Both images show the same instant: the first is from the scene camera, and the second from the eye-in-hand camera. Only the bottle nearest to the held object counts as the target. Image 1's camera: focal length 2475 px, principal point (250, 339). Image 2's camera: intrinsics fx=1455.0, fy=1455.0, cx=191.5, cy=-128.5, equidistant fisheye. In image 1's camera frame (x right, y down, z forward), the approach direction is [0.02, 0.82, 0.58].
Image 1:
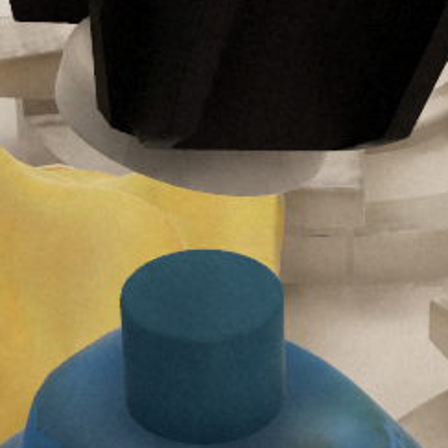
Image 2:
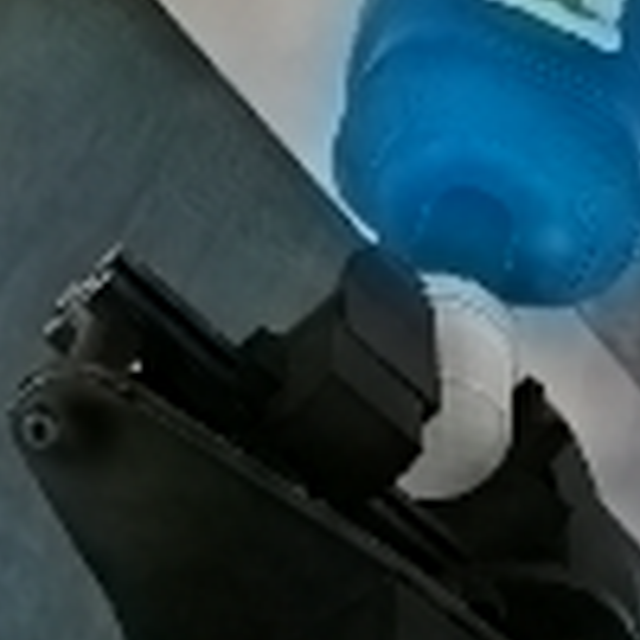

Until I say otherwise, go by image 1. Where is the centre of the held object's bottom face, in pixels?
(189, 126)
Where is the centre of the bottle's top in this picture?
(202, 291)
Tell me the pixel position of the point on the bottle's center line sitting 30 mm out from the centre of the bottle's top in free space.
(190, 5)
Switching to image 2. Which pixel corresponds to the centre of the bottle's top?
(454, 272)
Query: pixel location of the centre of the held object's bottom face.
(428, 350)
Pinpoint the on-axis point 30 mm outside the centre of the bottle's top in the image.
(411, 396)
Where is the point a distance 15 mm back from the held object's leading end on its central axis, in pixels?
(432, 404)
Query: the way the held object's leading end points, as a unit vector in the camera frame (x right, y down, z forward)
[0.11, -0.18, 0.98]
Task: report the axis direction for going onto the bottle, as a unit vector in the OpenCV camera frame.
[0.34, -0.33, 0.88]
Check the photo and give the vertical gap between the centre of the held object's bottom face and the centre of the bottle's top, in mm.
18
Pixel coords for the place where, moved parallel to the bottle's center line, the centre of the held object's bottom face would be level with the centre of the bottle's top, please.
(453, 277)
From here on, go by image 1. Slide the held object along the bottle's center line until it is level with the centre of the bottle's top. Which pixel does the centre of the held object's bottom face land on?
(196, 295)
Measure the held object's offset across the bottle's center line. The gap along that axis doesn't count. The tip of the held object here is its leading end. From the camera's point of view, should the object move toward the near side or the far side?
Toward the far side.
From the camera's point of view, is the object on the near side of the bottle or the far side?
The near side.
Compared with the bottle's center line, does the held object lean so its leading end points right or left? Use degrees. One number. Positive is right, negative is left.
-16.4
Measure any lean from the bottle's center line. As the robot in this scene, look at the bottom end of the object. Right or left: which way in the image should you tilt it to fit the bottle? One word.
right
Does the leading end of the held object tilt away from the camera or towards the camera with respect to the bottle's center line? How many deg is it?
2.9° towards
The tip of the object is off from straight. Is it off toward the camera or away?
toward
